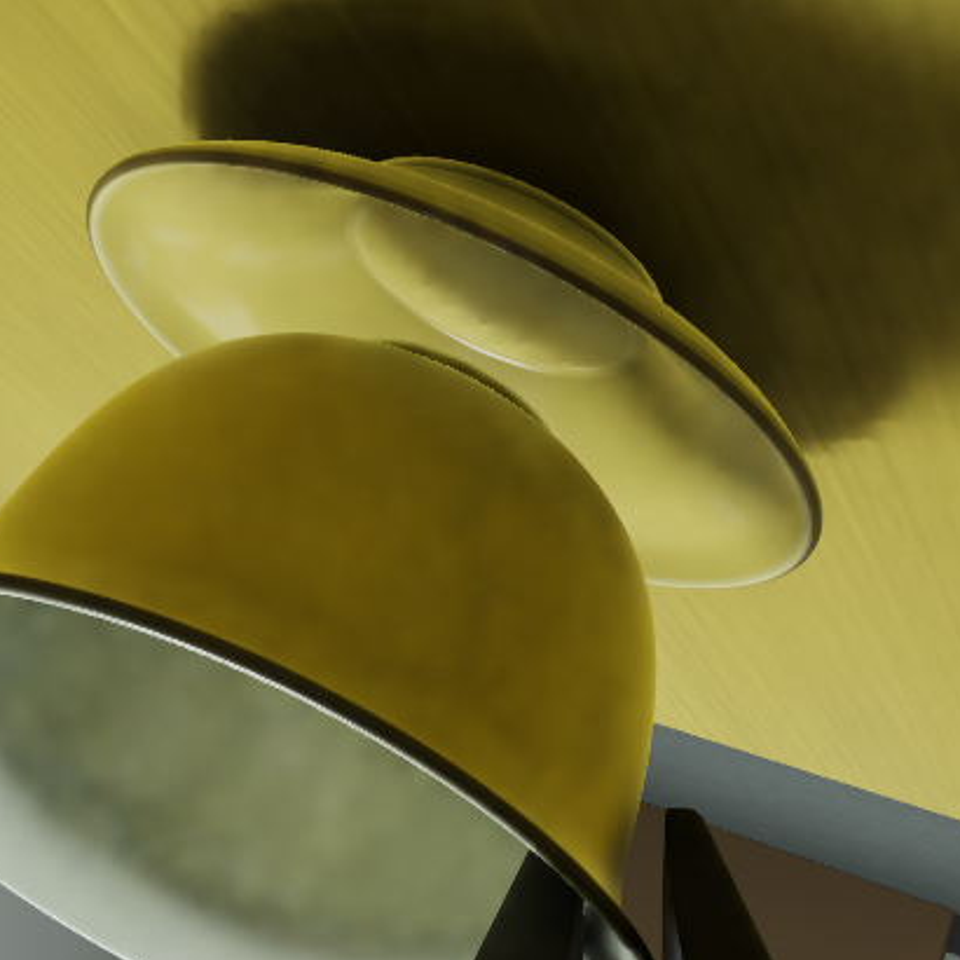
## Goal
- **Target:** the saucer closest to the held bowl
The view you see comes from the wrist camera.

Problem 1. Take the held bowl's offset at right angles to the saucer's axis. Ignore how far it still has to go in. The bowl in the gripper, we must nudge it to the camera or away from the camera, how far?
Away from the camera, 4 mm.
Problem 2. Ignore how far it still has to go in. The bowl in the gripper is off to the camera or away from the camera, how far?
To the camera, 4 mm.
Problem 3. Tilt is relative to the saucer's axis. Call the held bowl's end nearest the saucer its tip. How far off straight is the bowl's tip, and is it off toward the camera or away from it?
15°, away from the camera
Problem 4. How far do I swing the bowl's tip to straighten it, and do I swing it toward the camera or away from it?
15°, toward the camera
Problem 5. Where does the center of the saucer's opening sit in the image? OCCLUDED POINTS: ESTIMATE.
(438, 401)
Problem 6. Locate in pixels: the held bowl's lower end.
(433, 435)
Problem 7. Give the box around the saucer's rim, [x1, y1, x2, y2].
[99, 168, 798, 581]
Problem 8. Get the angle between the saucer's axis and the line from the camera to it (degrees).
70 deg
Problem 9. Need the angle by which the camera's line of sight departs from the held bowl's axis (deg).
57 deg
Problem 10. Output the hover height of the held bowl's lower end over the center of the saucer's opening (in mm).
6 mm
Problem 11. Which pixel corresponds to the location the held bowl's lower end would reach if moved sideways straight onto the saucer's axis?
(418, 440)
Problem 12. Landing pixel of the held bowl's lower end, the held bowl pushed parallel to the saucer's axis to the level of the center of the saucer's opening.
(452, 394)
